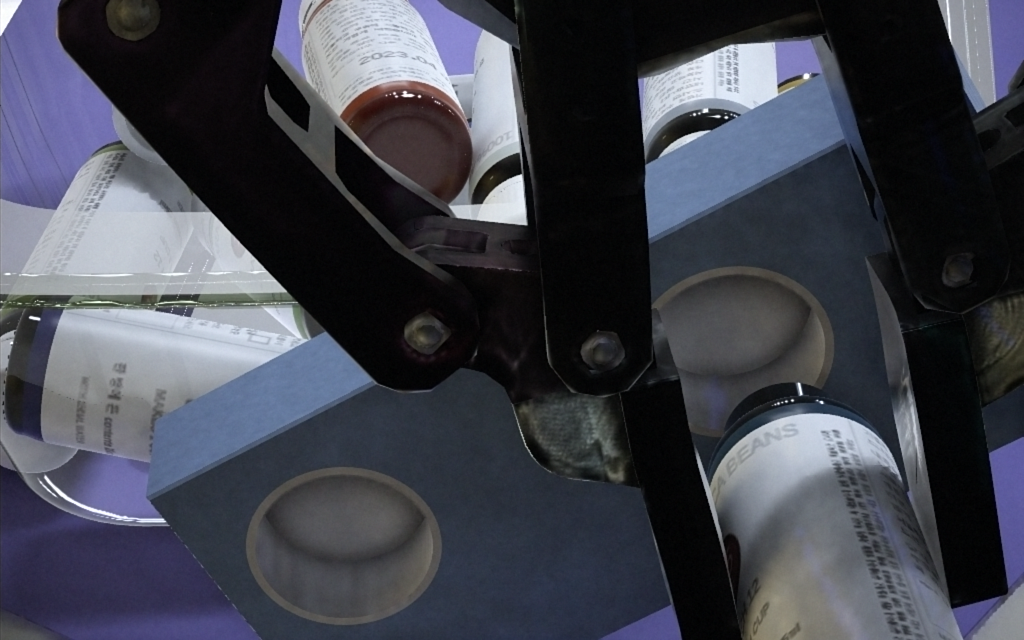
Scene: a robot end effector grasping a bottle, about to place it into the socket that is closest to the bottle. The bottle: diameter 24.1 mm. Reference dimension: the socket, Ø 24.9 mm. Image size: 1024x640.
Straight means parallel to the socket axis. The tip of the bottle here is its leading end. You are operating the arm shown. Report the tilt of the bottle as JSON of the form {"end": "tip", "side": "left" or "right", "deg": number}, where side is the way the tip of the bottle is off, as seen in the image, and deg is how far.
{"end": "tip", "side": "left", "deg": 4}

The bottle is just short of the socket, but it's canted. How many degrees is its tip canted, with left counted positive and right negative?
+4°

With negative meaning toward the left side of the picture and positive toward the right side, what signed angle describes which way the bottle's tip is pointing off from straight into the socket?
-4°

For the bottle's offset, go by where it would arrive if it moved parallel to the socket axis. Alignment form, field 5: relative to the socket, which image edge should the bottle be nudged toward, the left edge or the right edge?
Left edge

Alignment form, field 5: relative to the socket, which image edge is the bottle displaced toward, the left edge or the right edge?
Right edge
